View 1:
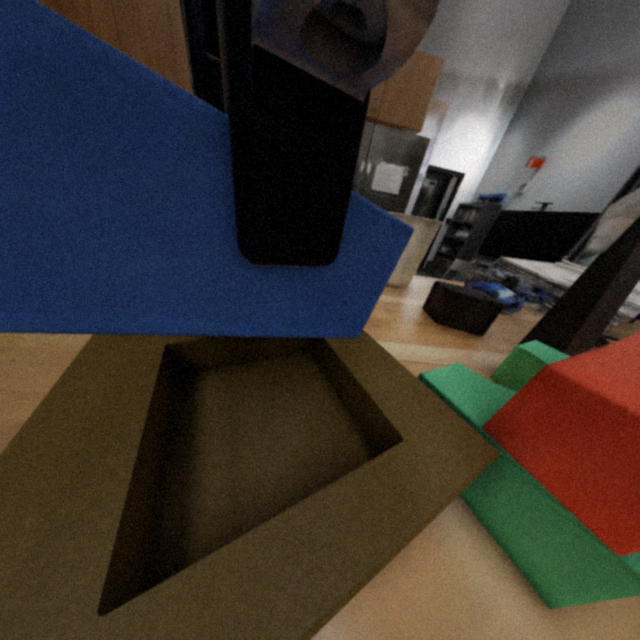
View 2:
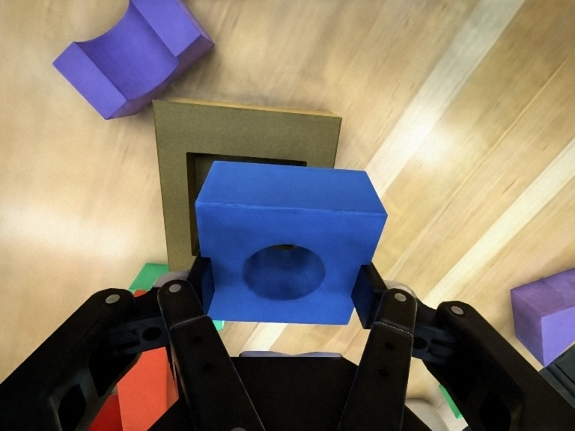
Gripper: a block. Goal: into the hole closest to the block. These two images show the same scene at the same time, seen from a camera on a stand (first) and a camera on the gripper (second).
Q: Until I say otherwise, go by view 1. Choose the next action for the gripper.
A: Swing the block's tail end 11.8° to the left, pivoting on its leading end. Shift the block 12.4 mm to the right and 23.4 mm nearer to the camera. Then guide it straight in.
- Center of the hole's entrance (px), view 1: (268, 385)
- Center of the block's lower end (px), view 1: (232, 281)
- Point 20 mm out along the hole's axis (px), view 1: (269, 347)
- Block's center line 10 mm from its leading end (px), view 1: (236, 256)
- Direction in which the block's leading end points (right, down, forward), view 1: [-0.34, 0.85, 0.40]
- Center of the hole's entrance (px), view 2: (245, 211)
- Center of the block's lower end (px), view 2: (284, 225)
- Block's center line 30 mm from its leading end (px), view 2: (285, 264)
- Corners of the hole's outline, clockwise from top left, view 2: (185, 151), (307, 161), (295, 261), (191, 255)
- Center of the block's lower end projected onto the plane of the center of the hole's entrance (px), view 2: (283, 202)
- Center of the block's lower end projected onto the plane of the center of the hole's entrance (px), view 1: (237, 350)
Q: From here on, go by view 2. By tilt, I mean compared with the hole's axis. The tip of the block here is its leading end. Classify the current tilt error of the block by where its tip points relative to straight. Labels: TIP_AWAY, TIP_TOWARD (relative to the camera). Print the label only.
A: TIP_TOWARD
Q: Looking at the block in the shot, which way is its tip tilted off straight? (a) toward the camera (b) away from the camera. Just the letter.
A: a
